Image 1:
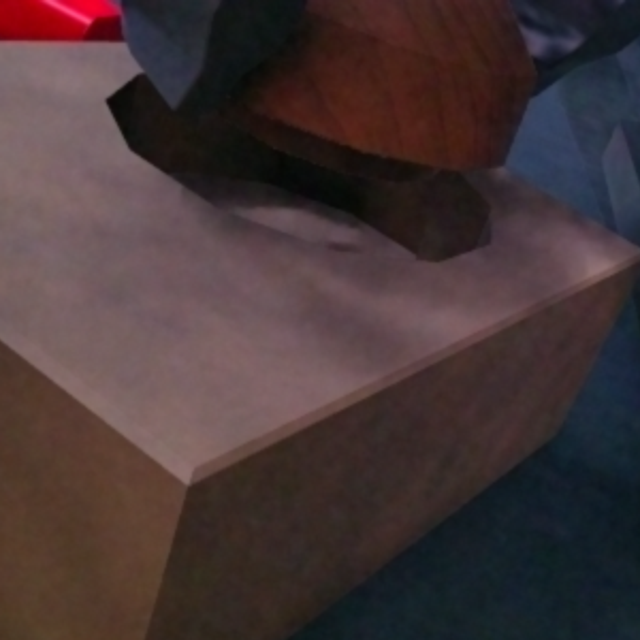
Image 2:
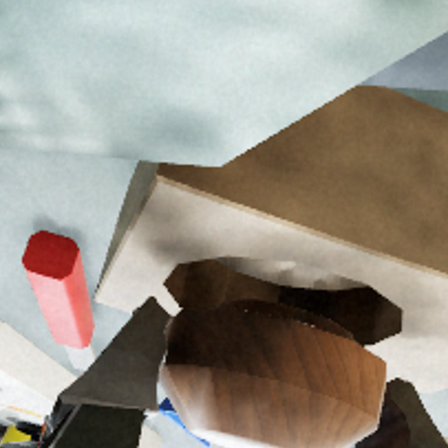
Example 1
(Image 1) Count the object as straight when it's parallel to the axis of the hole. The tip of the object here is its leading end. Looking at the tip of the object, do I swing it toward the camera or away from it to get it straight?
Away
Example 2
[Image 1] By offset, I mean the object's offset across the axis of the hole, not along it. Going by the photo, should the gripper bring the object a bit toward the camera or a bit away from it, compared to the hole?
A bit away from the camera, 0.9 mm.
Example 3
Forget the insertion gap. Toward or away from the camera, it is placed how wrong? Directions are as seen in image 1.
Too much toward the camera
